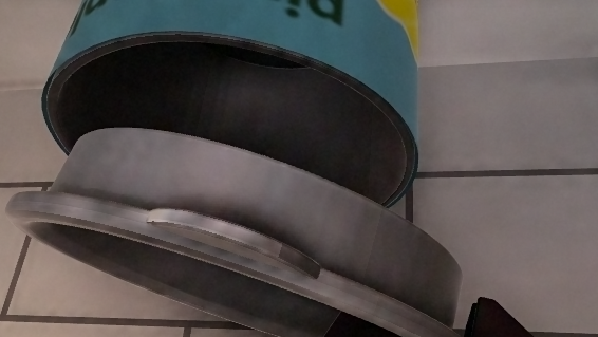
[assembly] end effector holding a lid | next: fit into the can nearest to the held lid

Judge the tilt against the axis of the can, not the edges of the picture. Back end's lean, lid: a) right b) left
b
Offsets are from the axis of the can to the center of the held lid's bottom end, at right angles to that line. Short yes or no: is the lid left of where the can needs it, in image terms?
No
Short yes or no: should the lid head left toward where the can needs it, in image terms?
Yes
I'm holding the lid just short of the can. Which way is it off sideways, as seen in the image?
Right.
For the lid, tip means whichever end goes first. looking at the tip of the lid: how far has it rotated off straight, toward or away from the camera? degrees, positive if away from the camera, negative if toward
-9°
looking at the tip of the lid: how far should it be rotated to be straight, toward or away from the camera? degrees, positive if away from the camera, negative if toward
+9°
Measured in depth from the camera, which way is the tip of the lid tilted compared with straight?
Toward the camera
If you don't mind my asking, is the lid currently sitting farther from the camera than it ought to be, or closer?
closer
